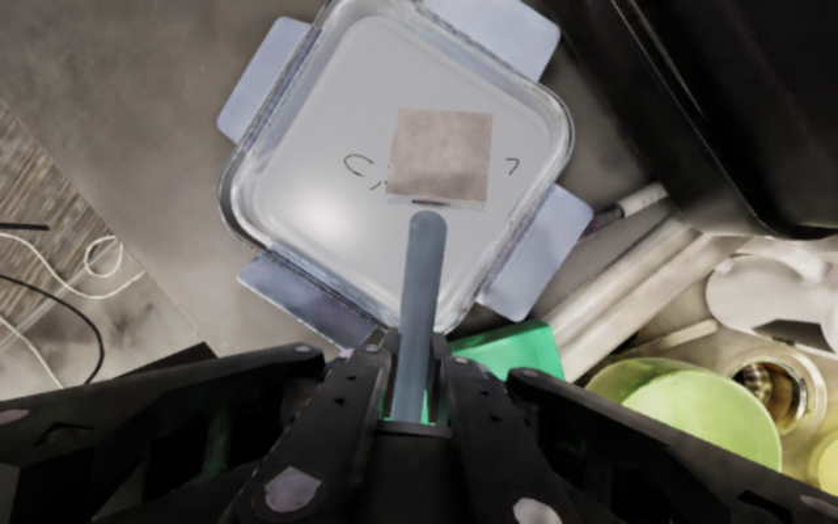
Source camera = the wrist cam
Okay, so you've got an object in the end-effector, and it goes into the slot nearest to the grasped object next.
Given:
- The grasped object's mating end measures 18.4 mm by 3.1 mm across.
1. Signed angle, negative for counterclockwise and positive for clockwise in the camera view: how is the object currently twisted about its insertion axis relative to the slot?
18°
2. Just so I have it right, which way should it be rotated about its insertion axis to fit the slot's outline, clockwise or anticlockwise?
Anticlockwise
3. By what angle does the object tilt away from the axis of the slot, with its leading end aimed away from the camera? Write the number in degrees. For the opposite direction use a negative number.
5
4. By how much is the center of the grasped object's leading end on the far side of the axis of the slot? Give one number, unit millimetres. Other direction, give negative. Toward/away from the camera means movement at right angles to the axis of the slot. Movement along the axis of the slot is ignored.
0.4
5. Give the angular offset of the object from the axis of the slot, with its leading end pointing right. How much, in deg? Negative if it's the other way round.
0
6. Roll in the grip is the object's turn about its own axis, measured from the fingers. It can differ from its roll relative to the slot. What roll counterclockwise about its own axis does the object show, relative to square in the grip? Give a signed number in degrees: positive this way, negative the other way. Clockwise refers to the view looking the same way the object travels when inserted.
-14
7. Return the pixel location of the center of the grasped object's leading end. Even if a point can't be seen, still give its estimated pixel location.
(430, 211)
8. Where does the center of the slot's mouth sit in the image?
(431, 203)
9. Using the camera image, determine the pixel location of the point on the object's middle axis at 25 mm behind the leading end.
(424, 260)
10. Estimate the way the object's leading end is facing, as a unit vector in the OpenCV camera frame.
[0.11, -0.95, 0.29]
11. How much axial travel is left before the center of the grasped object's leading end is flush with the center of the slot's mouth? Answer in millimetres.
4.2 mm
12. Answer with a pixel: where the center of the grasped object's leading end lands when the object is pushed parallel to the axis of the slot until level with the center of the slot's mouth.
(431, 203)
